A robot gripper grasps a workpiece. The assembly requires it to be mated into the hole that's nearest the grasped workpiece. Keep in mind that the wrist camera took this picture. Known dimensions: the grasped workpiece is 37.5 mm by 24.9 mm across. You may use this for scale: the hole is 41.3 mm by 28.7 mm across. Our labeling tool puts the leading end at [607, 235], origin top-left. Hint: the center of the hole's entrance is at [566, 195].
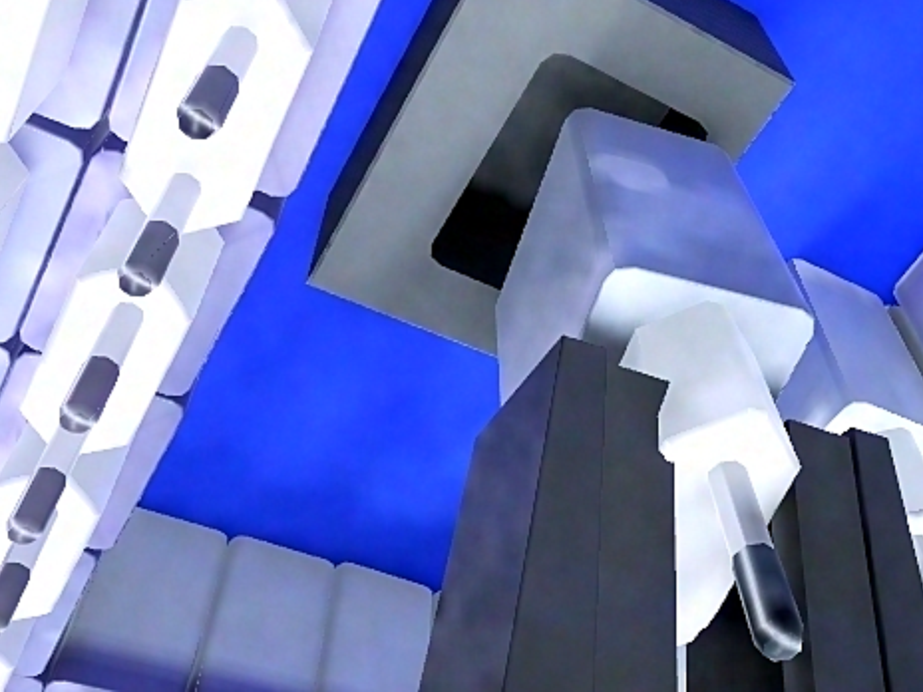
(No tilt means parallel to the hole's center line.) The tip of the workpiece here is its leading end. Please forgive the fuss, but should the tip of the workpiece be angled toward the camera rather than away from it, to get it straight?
Yes
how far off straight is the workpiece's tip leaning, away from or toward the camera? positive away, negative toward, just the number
+2.9°
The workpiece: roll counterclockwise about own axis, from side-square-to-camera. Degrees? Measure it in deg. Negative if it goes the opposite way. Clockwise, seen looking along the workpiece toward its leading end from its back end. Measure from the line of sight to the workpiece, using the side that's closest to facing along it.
-32.7
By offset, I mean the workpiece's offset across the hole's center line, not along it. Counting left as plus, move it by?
5.4 mm
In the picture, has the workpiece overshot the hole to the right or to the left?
It has overshot to the right.
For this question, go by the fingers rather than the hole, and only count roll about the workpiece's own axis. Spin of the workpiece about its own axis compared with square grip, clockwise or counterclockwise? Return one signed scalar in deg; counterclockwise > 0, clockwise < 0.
5.8
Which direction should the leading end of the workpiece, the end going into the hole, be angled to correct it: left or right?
right
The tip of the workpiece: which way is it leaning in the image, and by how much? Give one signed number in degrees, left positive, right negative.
2.0°
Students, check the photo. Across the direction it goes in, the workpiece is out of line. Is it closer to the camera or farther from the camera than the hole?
Farther
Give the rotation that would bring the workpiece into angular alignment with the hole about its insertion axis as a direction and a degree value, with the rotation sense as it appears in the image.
clockwise 10.5 deg
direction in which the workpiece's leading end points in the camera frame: [-0.12, -0.48, 0.87]
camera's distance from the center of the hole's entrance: 15.8 cm
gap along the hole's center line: 9.8 mm
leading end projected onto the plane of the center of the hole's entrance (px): [601, 201]
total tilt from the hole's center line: 3.6 deg
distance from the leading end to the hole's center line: 5.7 mm
